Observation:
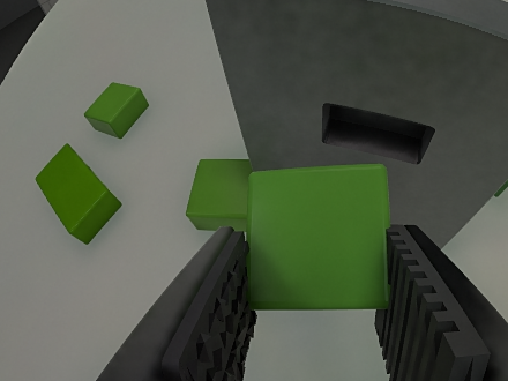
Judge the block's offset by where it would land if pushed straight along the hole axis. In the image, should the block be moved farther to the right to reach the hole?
Yes

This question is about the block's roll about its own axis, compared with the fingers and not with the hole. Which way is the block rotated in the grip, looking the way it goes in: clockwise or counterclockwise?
counterclockwise

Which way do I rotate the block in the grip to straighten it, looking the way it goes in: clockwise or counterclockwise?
clockwise

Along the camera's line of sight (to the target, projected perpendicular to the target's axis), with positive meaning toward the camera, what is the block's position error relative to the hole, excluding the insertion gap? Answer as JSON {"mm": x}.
{"mm": 5.5}

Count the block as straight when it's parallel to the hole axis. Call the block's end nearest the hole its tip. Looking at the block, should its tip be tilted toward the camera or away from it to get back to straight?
away

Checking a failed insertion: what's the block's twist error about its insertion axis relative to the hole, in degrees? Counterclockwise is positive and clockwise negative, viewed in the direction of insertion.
7°

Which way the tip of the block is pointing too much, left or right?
It points too much to the left.

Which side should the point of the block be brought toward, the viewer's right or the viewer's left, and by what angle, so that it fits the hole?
The viewer's right, 15°

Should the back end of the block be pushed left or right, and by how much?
Left, 15°
